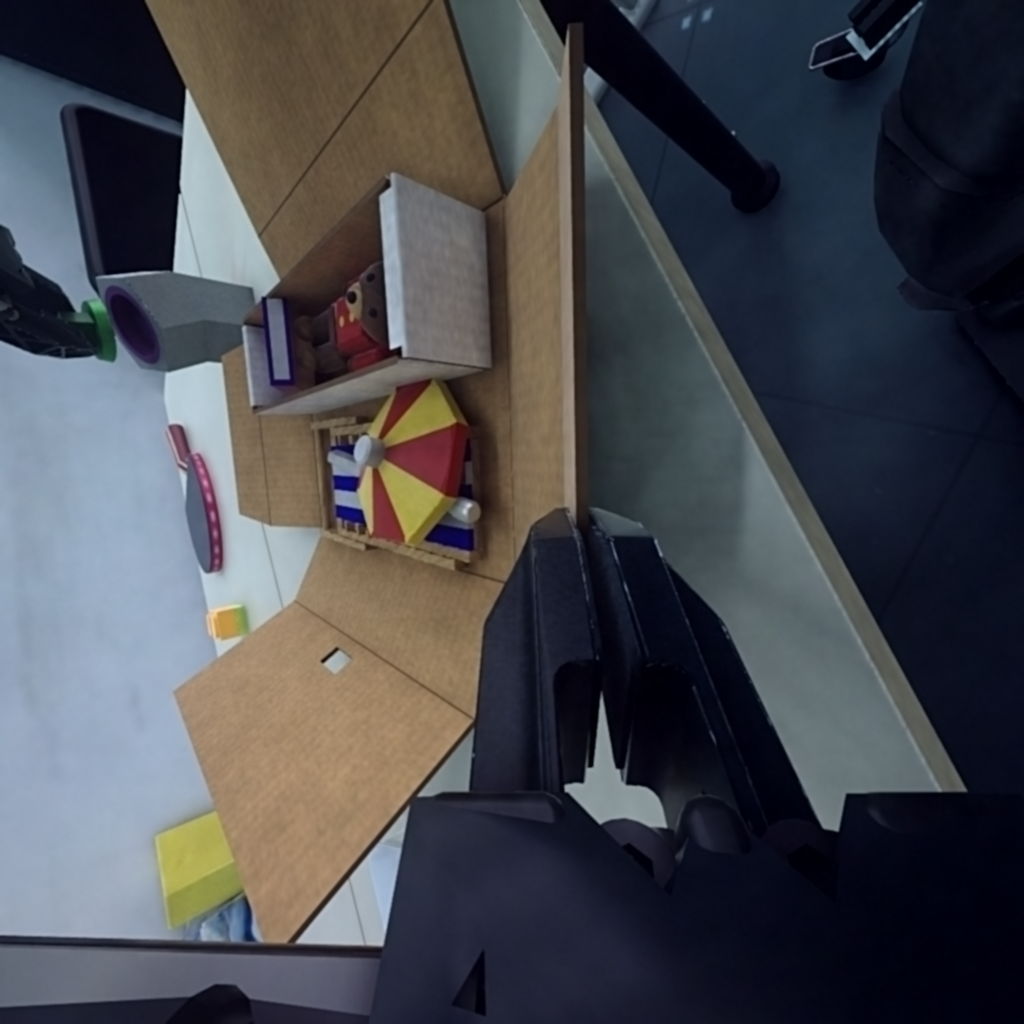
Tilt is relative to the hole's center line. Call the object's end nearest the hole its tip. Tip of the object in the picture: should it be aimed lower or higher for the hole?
higher
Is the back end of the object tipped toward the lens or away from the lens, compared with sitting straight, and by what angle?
Away from the lens, 8°
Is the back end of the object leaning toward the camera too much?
No
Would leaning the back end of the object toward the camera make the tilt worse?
No
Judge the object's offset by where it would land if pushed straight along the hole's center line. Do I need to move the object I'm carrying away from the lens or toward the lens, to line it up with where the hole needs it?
I need to move it toward the lens.
